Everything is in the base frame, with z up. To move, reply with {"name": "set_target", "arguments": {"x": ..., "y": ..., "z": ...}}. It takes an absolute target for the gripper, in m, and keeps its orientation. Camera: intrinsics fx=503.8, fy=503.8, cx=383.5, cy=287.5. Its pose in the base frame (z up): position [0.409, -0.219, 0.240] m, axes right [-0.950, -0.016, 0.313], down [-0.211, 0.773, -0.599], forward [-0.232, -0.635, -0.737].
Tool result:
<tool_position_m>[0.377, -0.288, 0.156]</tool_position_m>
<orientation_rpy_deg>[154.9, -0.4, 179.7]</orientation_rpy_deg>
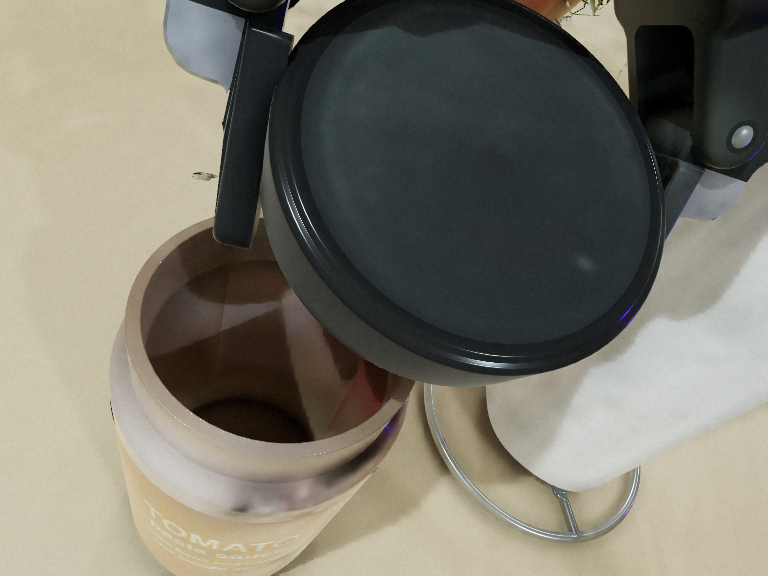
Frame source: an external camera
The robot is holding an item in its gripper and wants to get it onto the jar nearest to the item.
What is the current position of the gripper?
[0.377, -0.288, 0.156]

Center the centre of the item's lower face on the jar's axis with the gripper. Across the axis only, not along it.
{"name": "set_target", "arguments": {"x": 0.402, "y": -0.278, "z": 0.156}}
